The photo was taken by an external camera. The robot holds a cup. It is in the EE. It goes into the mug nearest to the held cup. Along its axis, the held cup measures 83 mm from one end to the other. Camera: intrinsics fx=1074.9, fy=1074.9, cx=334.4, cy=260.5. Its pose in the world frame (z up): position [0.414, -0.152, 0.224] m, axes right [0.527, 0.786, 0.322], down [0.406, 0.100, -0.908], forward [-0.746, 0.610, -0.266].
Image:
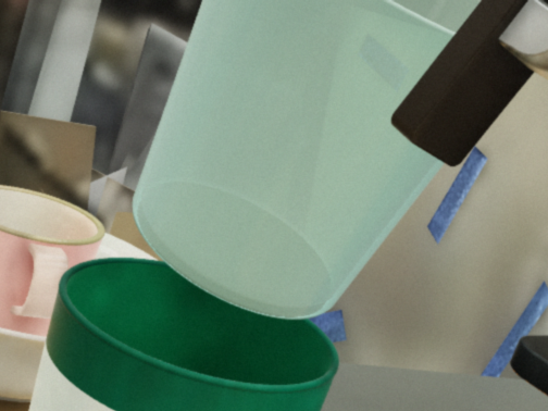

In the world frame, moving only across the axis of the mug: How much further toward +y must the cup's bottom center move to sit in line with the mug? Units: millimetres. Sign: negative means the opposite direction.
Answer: -6.3
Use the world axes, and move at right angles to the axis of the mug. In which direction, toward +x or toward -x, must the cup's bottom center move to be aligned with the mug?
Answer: +x
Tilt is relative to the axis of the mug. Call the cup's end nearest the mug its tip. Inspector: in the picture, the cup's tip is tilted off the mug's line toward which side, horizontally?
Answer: Left
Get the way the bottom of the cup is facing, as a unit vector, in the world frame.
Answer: [-0.22, -0.05, -0.97]
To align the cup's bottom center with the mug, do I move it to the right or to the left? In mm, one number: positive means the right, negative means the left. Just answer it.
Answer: -2.5
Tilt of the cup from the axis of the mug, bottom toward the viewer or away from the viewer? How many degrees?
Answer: Away, 9 degrees
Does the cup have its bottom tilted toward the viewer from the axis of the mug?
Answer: No
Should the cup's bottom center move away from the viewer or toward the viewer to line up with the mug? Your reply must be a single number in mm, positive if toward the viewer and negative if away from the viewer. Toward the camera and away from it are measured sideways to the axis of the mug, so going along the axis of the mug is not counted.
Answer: 7.6
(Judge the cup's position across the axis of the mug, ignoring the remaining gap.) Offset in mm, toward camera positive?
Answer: -7.6 mm
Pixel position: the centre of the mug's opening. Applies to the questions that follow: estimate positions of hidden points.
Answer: (203, 316)
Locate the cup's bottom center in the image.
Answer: (235, 250)
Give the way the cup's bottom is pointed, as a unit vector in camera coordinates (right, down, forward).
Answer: [-0.47, 0.79, 0.40]
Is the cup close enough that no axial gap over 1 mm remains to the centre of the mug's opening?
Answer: No
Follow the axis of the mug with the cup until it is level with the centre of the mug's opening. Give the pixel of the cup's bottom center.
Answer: (215, 310)
